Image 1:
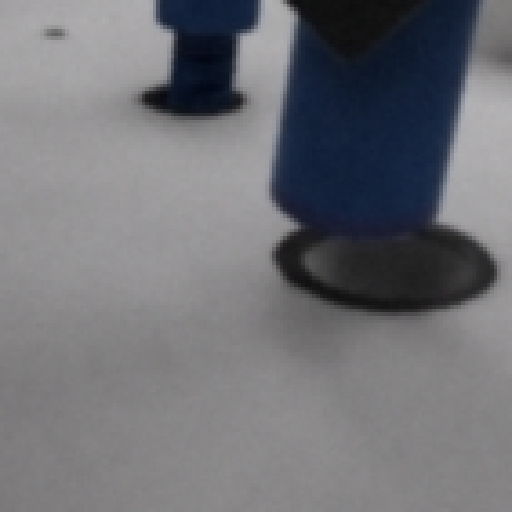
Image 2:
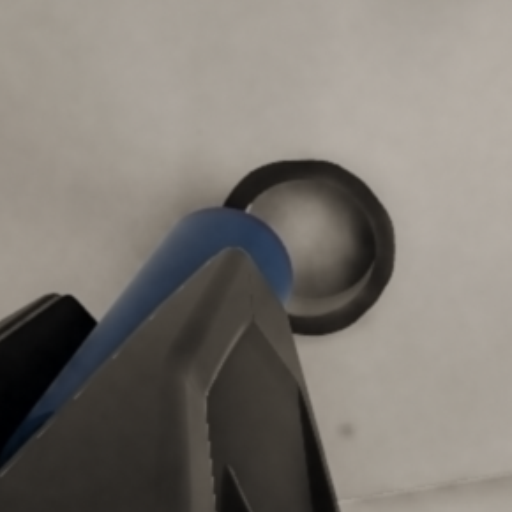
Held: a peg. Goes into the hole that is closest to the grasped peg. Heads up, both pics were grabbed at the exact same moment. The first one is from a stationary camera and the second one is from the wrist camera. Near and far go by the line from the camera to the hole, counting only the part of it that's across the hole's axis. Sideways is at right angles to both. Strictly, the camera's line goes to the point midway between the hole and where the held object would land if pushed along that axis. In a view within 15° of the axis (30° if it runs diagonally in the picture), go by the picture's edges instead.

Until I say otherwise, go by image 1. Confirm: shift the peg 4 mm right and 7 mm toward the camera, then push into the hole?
No. That move goes the wrong way. Tilt the peg's back end 4° left and 4° away from the camera, pivoting on its leading end. Shift the peg 4 mm right and 7 mm away from the camera. Then guide it straight in.
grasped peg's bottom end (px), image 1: (355, 200)
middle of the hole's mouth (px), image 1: (388, 259)
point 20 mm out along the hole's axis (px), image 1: (408, 71)
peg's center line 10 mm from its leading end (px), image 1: (371, 103)
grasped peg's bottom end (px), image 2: (224, 272)
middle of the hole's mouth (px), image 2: (304, 249)
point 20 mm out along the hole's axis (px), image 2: (281, 295)
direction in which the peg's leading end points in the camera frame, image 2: [0.22, -0.37, 0.90]
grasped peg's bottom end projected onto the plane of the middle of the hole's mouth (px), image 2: (238, 252)
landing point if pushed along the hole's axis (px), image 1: (346, 289)
